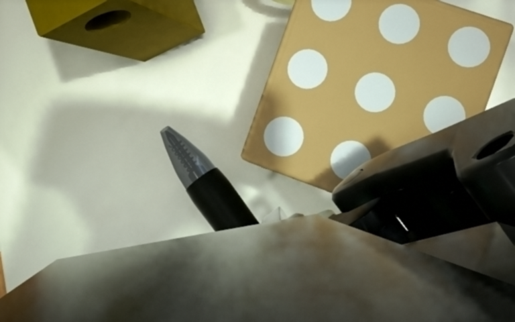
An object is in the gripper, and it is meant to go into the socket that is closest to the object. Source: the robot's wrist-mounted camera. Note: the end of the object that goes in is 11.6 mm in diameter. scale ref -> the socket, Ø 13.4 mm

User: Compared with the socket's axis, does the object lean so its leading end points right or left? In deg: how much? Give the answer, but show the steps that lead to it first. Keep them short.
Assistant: Leading end at (164, 129)
20 mm back along its center line: (206, 185)
If it were straight, that would be at (189, 195)
The difference has a component of 19.3 px right
At about 3.59 px/mm, that's 19.3 / 3.59 = 5.4 mm
Its back end leans asin(5.4 / 20) = 16° that way, so its leading end points left
So: left, 16°
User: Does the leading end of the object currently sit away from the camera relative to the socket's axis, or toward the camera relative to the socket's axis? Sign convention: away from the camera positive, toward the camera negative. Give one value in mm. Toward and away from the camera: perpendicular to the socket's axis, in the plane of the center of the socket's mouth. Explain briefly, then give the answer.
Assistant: Leading end at (164, 129), socket at (108, 21)
Gap along the axis ≈ 34.1 mm
Pushed straight in, it lands at (123, 18)
Its miss has a component of 2.3 px away from the camera
Scale that way ≈ 1.29 px/mm
Offset = 2.3 / 1.29 = 1.8 mm
So: 1.8
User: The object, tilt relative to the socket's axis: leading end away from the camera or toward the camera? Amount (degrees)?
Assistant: away, 6°
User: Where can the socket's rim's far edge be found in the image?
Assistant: (111, 29)
